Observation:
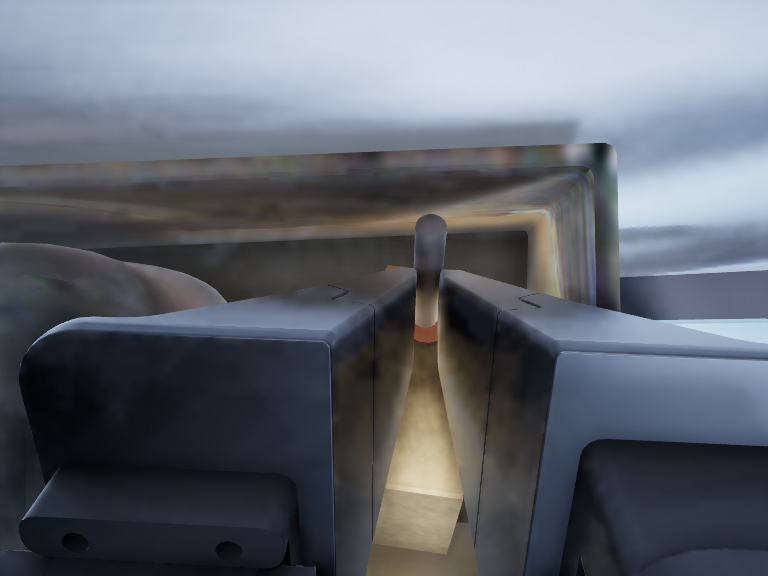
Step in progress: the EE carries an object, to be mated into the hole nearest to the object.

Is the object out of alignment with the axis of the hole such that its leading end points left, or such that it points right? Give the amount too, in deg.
1° right

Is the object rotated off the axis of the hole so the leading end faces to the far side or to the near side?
Far side

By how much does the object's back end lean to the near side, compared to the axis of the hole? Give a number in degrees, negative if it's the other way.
+3

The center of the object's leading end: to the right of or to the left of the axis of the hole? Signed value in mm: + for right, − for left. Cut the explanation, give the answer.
-0.4

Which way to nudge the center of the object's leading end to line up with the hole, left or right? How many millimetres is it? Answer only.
0.4 mm right

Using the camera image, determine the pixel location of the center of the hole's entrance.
(426, 320)

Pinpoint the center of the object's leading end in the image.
(424, 317)

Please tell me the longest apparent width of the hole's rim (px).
51

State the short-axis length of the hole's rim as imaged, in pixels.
43

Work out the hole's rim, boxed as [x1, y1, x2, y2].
[400, 299, 451, 342]

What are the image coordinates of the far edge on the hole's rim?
(428, 299)

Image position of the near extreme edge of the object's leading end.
(423, 328)

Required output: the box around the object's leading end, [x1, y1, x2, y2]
[412, 306, 437, 328]

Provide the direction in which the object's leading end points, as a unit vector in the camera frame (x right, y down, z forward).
[0.02, 0.52, 0.85]

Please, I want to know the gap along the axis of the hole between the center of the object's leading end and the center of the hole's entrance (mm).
2.1

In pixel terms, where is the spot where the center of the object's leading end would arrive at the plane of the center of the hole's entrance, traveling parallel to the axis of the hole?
(424, 322)
